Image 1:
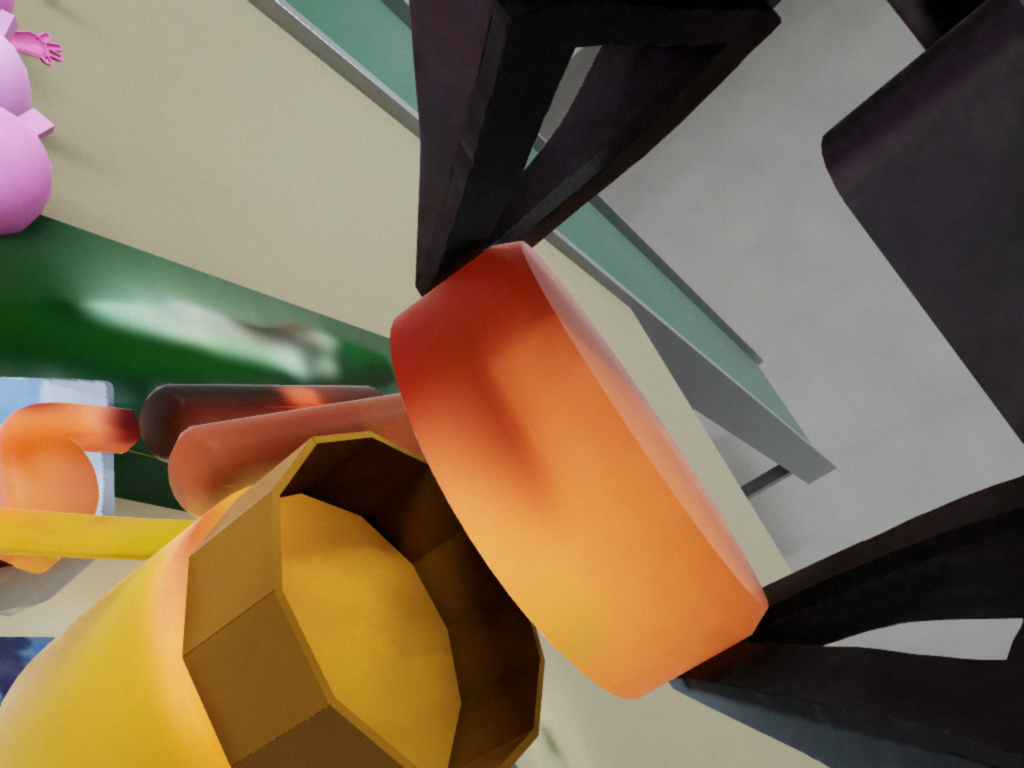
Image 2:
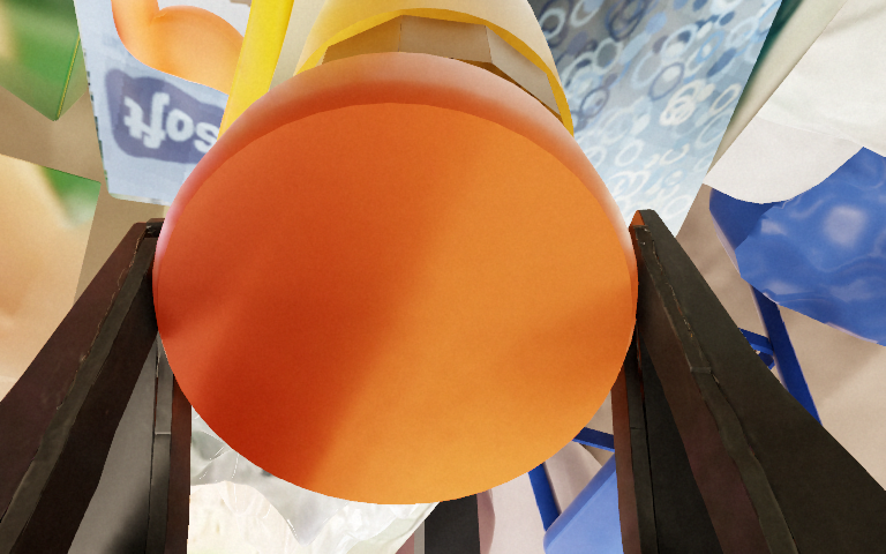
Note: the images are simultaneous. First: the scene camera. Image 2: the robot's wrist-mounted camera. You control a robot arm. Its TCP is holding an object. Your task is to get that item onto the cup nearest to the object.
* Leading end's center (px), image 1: (524, 491)
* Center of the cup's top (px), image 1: (426, 586)
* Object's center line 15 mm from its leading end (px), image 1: (600, 442)
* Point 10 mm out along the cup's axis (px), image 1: (469, 558)
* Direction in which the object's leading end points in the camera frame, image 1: [-0.81, 0.55, 0.19]
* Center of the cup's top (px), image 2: (426, 206)
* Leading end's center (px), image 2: (401, 262)
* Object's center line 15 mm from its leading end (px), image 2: (400, 306)
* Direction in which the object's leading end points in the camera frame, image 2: [-0.04, -0.47, 0.88]
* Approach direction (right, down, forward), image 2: [-0.01, -0.61, 0.79]
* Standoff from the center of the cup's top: 2.34 cm
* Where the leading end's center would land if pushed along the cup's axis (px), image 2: (405, 191)
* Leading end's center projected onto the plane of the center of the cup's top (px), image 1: (423, 559)
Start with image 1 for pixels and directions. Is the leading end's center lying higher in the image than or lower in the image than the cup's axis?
Higher
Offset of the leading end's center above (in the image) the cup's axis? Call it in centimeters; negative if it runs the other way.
+0.41
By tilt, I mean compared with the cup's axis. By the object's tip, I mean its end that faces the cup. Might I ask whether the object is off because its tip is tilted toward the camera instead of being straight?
Yes
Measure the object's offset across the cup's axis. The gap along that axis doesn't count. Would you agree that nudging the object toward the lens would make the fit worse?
No
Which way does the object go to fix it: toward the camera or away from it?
Toward the camera, 3.3 mm.
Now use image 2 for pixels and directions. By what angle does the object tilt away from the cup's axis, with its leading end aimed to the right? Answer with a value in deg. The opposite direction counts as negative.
-1
